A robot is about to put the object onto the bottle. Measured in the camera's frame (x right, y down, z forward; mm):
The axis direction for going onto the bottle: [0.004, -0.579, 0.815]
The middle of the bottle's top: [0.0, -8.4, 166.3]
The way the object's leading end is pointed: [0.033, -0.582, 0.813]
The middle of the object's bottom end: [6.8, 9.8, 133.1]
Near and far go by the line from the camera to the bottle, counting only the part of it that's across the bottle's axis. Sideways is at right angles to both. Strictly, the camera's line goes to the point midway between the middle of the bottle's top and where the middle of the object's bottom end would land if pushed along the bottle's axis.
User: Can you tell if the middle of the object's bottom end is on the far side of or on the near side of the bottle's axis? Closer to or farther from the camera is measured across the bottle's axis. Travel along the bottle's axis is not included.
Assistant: near side
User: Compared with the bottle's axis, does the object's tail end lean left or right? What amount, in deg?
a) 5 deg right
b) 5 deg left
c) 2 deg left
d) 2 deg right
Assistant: c
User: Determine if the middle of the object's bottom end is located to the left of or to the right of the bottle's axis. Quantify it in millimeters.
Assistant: right, 7.1 mm
